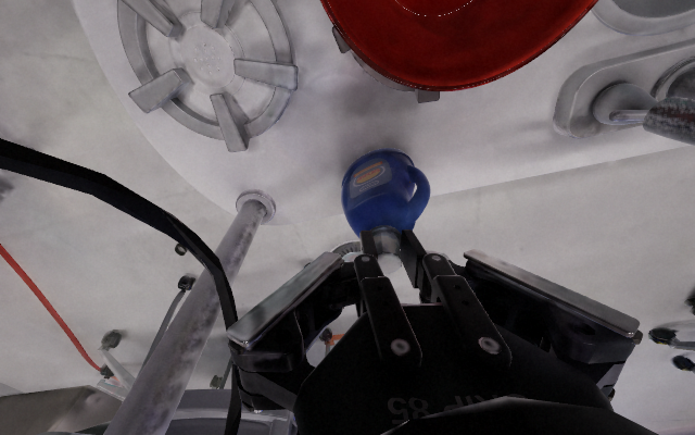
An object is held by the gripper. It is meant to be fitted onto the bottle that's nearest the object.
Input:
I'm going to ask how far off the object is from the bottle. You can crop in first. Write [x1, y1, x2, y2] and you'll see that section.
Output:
[330, 180, 440, 290]
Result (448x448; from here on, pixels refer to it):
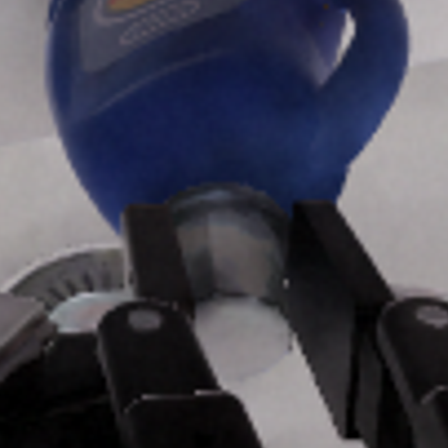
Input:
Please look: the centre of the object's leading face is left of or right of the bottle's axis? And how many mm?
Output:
Left, 1.8 mm
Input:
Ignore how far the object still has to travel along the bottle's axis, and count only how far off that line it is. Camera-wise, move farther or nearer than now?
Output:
Nearer
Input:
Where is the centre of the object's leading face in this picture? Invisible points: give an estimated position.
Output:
[217, 240]
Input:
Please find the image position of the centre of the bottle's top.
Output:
[223, 215]
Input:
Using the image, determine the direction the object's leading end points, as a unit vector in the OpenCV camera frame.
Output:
[0.04, -0.58, 0.82]
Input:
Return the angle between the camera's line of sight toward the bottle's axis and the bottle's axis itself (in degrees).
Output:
39.5°
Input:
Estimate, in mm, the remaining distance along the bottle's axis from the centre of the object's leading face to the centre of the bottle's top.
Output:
4.4 mm
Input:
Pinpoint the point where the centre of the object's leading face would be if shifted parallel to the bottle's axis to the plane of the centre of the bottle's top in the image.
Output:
[214, 224]
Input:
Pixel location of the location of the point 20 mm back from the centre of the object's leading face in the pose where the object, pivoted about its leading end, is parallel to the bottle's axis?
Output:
[230, 323]
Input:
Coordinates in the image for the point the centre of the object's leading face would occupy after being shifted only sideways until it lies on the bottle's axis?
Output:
[226, 231]
